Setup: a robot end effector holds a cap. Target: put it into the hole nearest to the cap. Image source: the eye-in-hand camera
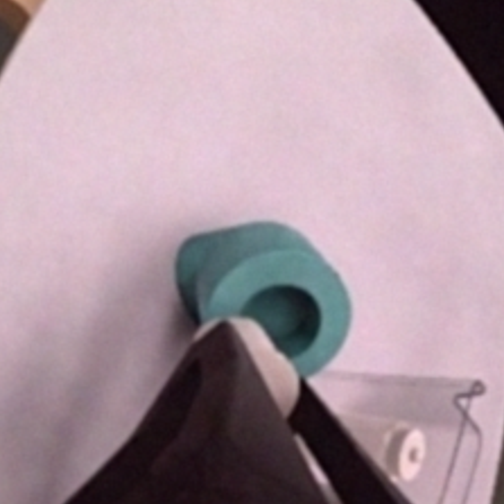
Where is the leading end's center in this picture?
(229, 352)

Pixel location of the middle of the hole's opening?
(279, 324)

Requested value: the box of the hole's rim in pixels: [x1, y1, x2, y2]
[236, 283, 321, 362]

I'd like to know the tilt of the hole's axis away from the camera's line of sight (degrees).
30

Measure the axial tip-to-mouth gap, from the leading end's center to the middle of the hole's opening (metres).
0.0036

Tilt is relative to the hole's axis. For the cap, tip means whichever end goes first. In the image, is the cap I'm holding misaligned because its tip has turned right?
No

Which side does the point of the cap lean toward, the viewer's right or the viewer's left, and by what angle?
The viewer's left, 5°

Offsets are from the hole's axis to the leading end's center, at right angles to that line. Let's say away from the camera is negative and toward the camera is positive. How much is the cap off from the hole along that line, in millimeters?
-1.6 mm

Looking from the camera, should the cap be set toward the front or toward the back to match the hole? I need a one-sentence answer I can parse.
It should be set toward the front.
